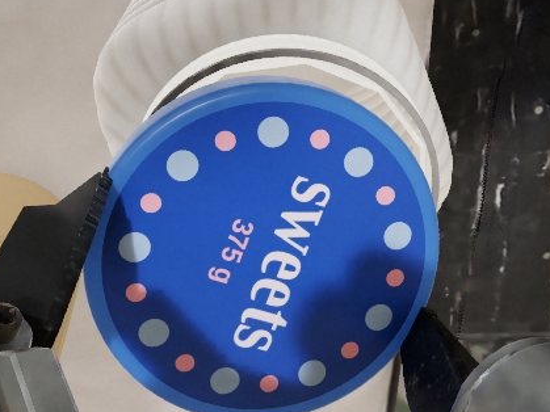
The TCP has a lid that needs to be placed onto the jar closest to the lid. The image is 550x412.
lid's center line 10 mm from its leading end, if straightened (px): [263, 268]
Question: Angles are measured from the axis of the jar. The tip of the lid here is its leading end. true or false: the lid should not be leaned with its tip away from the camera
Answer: true
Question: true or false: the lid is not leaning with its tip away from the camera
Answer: false
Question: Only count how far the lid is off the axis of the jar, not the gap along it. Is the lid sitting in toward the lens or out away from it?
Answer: out
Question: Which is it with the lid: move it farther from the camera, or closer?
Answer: Move it closer to the camera, 5.6 mm.
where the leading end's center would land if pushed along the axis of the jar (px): [263, 217]
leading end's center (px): [263, 244]
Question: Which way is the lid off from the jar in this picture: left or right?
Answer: left
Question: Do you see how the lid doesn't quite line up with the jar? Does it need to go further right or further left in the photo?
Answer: It needs to go further right.
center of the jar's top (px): [285, 199]
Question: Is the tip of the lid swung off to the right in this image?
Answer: No.
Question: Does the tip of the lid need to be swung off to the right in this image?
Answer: Yes.
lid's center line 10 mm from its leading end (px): [269, 259]
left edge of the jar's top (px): [126, 205]
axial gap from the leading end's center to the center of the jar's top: 0.0130 m
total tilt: 16°
